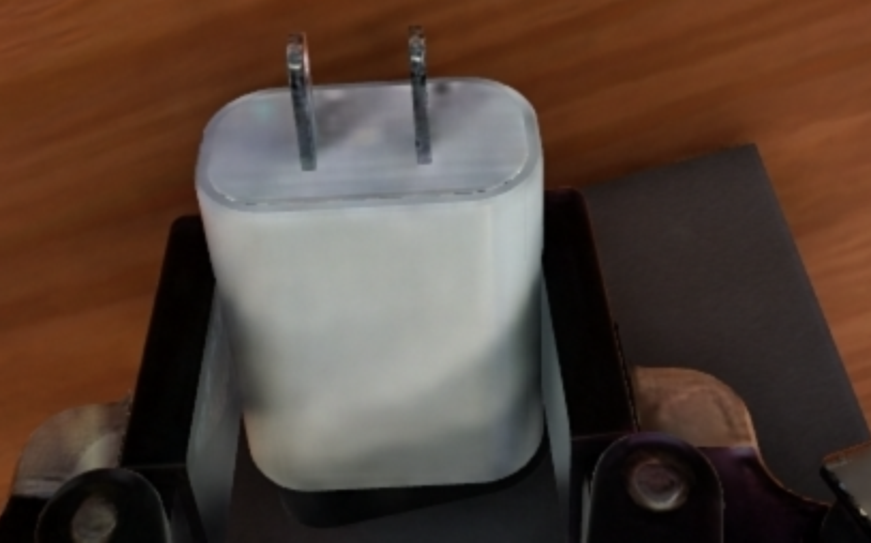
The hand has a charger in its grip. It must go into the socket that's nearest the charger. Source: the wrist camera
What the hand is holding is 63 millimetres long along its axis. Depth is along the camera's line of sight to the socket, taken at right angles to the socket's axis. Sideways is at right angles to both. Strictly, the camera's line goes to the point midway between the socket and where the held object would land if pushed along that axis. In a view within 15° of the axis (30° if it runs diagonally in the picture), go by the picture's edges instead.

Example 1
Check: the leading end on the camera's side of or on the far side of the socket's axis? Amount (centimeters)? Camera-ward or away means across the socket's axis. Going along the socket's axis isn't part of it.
Camera's side, 0.27 cm
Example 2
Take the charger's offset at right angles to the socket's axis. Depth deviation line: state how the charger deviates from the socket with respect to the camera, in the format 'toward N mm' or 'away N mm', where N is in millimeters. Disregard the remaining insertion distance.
toward 2.7 mm
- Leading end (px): (395, 415)
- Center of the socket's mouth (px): (413, 433)
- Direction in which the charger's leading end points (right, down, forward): [0.07, 0.83, 0.55]
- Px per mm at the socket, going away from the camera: 5.6
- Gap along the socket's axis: 0.77 cm
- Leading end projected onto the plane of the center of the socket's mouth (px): (414, 450)
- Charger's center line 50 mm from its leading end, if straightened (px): (251, 140)
